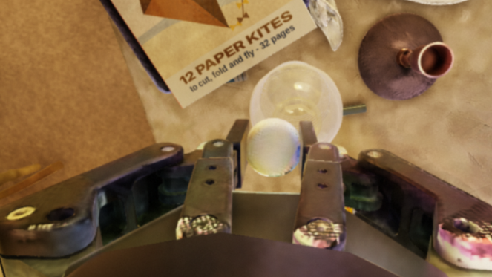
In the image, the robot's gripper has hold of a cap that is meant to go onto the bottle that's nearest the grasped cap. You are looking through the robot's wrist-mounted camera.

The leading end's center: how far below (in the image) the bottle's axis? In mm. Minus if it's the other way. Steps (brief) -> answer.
Leading end at [273, 144], bottle at [297, 126]
Gap along the axis ≈ 10.9 mm
Pushed straight on, it lands at [274, 139]
Its miss has a component of 12.9 px toward the bottom of the picture
Scale that way ≈ 1.73 px/mm
Offset = 12.9 / 1.73 = 7.5 mm
Final answer: 7.5

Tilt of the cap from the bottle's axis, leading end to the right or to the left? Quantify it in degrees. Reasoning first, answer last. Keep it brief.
Leading end at [273, 144]
10 mm back along its center line: [273, 150]
If it were straight, that would be at [272, 150]
The difference has a component of 0.6 px to the right
At about 2.01 px/mm, that's 0.6 / 2.01 = 0.3 mm
Its tail end leans asin(0.3 / 10) = 2° that way, so its leading end points to the left
Final answer: Left, 2°
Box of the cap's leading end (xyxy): [246, 117, 301, 170]
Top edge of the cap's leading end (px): [273, 117]
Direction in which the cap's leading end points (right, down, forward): [0.00, -0.23, 0.97]
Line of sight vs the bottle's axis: 13°
